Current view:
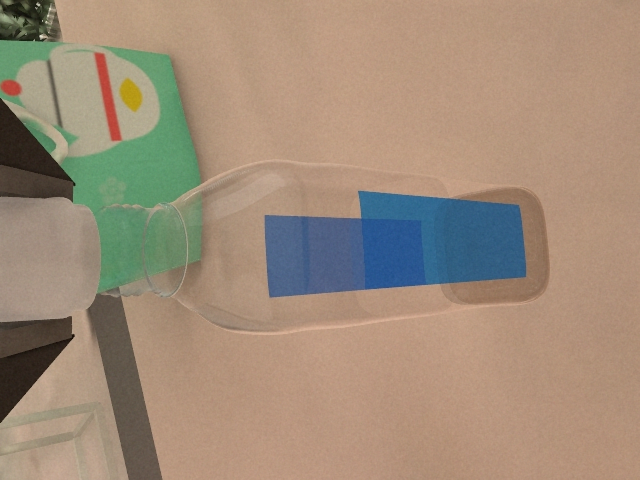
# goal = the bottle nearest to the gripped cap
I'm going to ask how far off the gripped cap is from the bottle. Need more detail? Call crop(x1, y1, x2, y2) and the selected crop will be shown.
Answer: crop(0, 110, 230, 340)
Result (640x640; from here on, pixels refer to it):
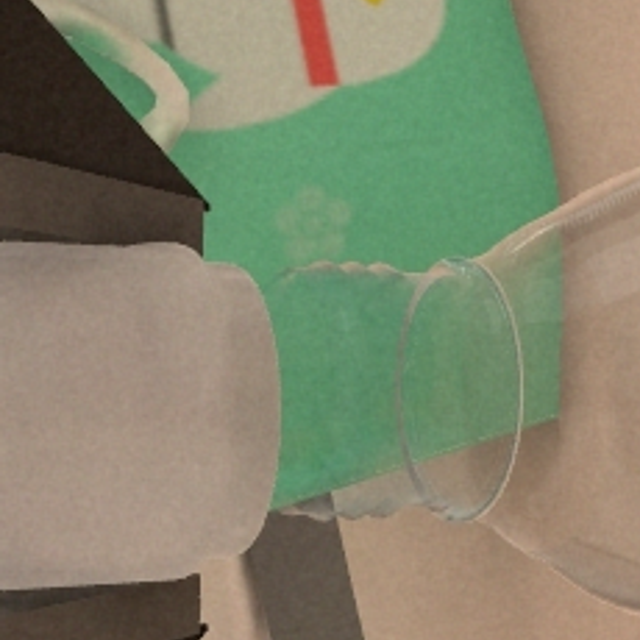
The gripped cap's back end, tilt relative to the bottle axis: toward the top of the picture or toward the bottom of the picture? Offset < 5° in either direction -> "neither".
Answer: neither
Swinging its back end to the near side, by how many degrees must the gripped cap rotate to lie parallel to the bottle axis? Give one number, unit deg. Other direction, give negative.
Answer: 0
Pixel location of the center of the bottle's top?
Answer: (306, 391)
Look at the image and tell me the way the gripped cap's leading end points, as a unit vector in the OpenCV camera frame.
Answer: [0.76, 0.00, 0.65]
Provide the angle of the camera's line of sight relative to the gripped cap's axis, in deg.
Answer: 73
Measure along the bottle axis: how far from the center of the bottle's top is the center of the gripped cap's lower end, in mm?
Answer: 7.6 mm
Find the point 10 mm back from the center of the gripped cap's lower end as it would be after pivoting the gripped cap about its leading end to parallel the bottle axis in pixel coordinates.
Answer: (122, 411)
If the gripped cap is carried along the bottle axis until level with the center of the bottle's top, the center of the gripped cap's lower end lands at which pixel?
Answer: (308, 408)
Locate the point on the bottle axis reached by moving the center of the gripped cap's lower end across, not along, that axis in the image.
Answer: (230, 391)
